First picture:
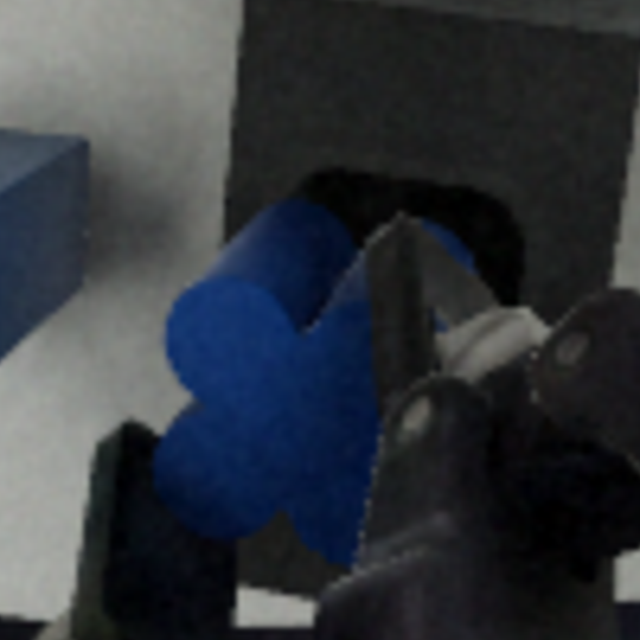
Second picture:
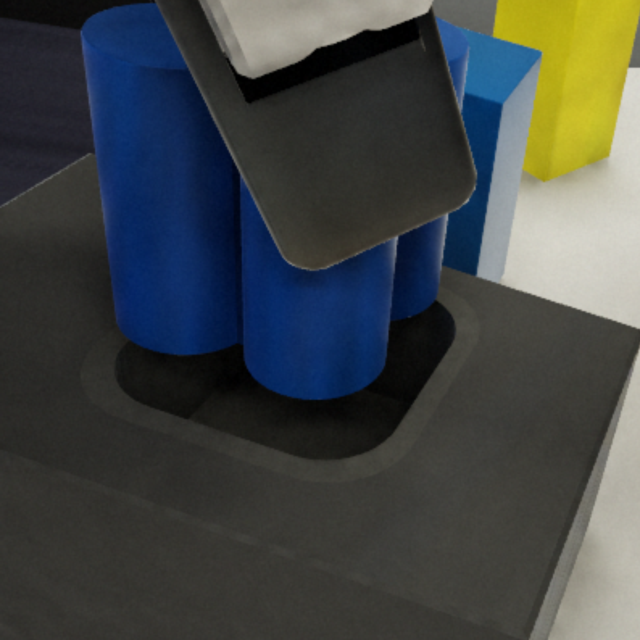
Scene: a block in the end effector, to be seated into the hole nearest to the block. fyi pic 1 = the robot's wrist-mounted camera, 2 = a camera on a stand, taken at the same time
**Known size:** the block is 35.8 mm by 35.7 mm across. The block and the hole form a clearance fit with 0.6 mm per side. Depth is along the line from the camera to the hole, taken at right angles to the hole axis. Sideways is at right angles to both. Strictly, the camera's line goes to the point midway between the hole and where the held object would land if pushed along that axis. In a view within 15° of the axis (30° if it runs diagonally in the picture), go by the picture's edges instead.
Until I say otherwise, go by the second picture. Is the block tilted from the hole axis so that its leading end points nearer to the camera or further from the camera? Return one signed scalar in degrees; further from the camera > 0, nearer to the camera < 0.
-0.3
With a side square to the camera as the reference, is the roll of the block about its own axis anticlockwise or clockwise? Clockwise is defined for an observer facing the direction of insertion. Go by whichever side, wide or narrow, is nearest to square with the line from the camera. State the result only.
Clockwise
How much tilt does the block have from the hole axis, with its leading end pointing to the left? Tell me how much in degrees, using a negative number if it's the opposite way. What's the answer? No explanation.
+0.5
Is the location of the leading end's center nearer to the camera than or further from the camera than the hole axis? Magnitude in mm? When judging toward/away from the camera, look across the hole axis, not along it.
Further, 7.0 mm
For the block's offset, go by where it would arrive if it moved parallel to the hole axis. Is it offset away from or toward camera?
Away
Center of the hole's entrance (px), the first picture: (392, 297)
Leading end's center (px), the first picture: (351, 324)
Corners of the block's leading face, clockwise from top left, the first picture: (247, 191), (484, 228), (454, 457), (226, 414)
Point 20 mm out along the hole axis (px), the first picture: (370, 343)
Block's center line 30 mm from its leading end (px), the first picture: (308, 398)
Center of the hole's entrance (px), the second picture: (298, 342)
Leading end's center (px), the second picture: (288, 299)
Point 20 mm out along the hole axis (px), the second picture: (298, 220)
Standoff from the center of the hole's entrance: 2.1 mm
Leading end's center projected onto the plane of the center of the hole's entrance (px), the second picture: (288, 310)
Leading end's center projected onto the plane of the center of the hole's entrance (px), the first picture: (353, 319)
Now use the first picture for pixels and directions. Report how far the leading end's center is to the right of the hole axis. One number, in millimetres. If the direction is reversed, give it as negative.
-3.7
